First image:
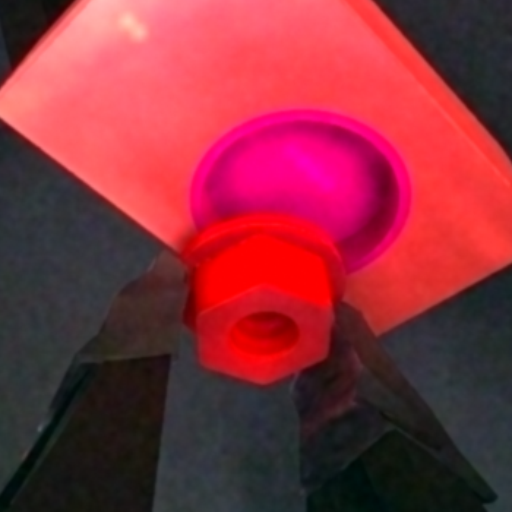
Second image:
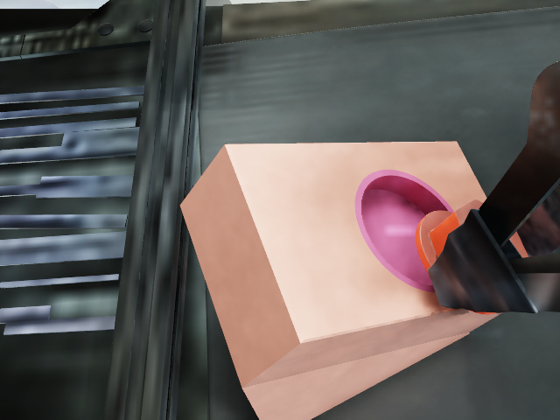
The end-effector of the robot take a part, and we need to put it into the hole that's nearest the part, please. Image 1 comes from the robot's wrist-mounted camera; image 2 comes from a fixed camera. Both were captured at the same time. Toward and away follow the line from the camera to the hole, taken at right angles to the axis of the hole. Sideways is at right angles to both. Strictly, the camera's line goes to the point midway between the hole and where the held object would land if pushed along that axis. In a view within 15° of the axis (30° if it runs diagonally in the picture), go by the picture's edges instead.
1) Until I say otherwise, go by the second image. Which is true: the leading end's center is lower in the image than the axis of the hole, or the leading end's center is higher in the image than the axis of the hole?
lower
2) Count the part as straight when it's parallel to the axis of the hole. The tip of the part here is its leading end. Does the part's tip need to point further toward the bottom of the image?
No
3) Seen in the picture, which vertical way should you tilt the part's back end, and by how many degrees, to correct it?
Down, 3°
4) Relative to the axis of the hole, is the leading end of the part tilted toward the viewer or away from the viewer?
toward
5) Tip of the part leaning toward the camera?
Yes
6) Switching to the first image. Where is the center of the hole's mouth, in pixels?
(298, 205)
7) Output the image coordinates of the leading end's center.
(257, 281)
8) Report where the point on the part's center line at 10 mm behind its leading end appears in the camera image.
(262, 321)
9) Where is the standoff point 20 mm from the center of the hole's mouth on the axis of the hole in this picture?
(305, 281)
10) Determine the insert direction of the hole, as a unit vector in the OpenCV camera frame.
[0.05, -0.53, 0.85]
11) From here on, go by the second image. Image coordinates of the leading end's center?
(461, 263)
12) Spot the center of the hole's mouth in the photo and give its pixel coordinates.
(414, 228)
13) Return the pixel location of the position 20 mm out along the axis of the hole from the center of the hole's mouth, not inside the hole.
(457, 193)
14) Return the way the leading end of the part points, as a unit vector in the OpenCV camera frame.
[-0.50, 0.58, 0.64]
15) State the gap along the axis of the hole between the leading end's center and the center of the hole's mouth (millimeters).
6.1
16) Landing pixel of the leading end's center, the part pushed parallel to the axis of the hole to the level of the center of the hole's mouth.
(447, 272)
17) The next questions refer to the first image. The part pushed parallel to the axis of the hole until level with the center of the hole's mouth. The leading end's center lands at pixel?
(257, 260)
